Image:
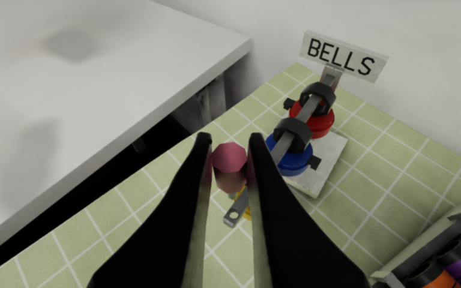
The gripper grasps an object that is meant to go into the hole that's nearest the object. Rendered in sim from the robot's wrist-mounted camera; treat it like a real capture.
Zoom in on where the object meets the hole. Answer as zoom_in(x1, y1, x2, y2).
zoom_in(190, 150, 290, 250)
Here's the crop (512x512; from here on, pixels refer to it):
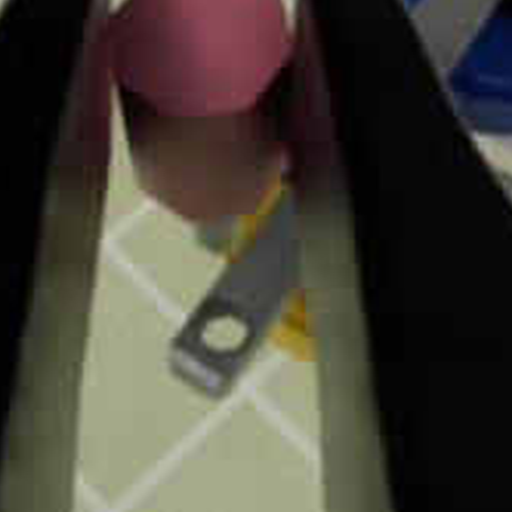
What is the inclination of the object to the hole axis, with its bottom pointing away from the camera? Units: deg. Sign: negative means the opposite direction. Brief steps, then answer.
If it were straight, the object would be seen about 22° from end-on
It's seen about 21° from end-on
Its top leans 22 - 21 = 1° towards the camera, so its bottom points away from the camera
Final answer: 1
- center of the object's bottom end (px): (218, 247)
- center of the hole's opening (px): (224, 324)
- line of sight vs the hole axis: 19°
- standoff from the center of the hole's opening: 27.9 mm
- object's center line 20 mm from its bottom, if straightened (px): (214, 170)
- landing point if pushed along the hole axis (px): (222, 328)
